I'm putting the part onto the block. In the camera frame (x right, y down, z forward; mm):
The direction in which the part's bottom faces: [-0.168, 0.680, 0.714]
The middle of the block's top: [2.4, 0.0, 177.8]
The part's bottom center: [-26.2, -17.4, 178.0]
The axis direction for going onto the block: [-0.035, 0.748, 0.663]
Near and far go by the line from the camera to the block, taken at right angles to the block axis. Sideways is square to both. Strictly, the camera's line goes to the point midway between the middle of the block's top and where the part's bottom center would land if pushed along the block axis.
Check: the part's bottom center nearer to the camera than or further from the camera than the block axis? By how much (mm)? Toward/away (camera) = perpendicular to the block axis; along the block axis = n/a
Further, 13.4 mm
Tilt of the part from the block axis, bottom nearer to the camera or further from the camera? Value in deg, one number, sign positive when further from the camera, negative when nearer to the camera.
5.2
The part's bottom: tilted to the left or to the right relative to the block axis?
Left
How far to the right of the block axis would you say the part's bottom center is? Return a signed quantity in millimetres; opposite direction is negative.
-28.3
